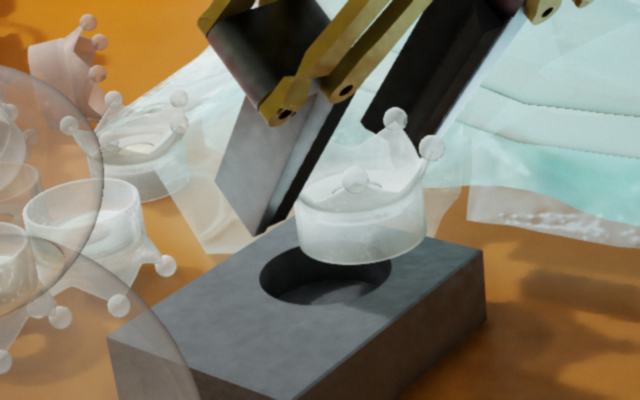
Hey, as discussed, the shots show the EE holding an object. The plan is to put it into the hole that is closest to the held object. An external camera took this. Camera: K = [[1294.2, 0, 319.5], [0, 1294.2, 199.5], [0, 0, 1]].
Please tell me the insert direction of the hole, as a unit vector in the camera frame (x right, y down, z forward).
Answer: [0.11, 0.90, 0.42]
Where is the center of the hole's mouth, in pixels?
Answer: [325, 271]
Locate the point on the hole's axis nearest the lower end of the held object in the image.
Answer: [323, 254]
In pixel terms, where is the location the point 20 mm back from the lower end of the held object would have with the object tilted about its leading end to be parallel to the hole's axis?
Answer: [356, 175]
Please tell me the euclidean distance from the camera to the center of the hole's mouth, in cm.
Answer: 38.4 cm
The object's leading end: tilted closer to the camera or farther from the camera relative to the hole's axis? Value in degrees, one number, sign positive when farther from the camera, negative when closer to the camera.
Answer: -1.5
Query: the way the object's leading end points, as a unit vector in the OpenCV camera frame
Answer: [0.12, 0.91, 0.40]
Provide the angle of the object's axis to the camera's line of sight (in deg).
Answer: 64.6
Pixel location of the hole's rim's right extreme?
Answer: [391, 264]
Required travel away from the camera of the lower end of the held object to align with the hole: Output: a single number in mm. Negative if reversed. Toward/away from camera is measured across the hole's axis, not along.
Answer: -9.2
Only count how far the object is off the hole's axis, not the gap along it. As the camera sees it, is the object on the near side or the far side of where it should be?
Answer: the far side
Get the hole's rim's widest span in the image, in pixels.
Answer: 133
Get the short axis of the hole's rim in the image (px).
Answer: 63
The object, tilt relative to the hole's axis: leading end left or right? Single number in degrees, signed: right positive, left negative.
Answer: 1.0
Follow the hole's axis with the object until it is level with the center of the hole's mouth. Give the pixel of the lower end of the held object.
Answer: [364, 252]
